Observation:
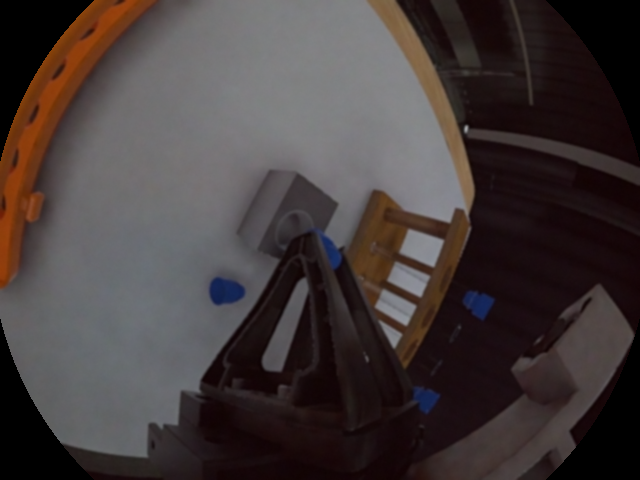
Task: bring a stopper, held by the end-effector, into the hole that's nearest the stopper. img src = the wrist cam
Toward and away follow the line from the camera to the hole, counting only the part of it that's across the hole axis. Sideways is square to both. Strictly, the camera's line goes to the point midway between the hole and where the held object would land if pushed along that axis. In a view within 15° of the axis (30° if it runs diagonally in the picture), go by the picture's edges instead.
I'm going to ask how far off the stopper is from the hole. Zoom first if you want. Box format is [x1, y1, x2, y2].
[260, 190, 370, 300]
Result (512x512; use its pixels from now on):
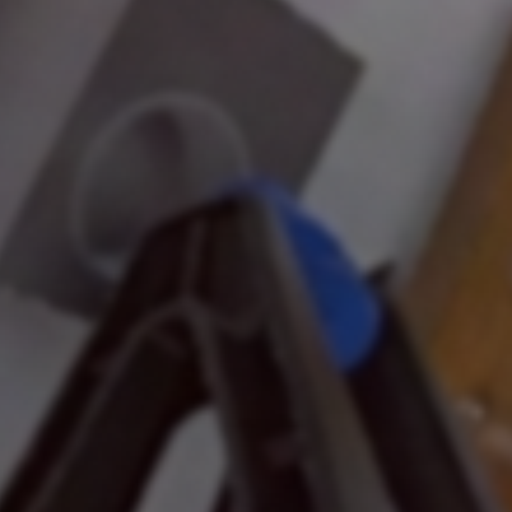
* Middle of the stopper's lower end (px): [237, 250]
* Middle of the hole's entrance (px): [164, 198]
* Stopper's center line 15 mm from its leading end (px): [316, 314]
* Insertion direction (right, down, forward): [-0.62, -0.28, 0.73]
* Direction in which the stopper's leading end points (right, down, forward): [-0.54, -0.40, 0.74]
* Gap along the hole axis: 8 mm
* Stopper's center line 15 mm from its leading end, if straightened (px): [329, 296]
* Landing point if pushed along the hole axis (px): [194, 228]
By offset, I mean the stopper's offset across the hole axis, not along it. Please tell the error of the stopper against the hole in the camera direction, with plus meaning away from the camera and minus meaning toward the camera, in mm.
+6 mm
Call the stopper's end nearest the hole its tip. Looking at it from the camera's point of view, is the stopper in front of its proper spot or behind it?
behind
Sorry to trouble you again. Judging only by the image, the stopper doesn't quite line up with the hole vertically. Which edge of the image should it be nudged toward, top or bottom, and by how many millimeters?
Top, 2 mm
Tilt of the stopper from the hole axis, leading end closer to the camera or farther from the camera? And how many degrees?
1° farther
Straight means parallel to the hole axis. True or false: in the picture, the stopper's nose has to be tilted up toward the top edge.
False
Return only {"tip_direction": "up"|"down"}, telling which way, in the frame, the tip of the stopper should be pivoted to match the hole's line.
{"tip_direction": "down"}
